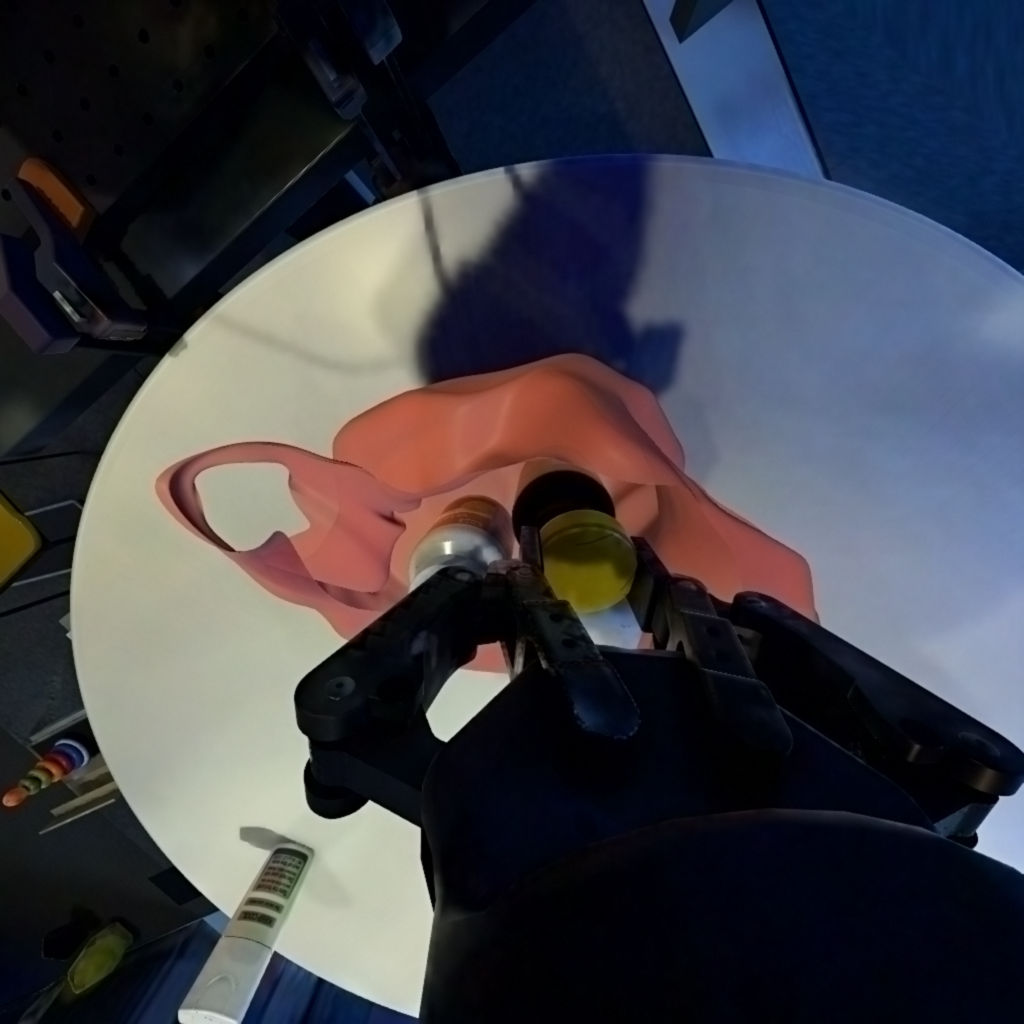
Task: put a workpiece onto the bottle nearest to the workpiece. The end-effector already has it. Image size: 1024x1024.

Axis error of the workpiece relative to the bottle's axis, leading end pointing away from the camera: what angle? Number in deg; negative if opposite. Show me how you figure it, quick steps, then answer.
If it were straight, the workpiece would be seen about 25° from end-on
It's seen about 35° from end-on
Its tail end leans 35 - 25 = 10° away from the camera, so its leading end points toward the camera
So: -10

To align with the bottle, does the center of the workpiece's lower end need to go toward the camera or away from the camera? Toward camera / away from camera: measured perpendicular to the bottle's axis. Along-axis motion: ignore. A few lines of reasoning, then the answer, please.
Leading end at (581, 552), bottle at (566, 542)
Gap along the axis ≈ 4.8 mm
Pushed straight on, it lands at (580, 547)
Its miss has a component of 8.1 px away from the camera
Scale that way ≈ 2.2 px/mm
Offset = 8.1 / 2.2 = 3.7 mm
So: Toward

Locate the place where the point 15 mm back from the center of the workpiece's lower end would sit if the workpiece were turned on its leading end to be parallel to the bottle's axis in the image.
(584, 569)
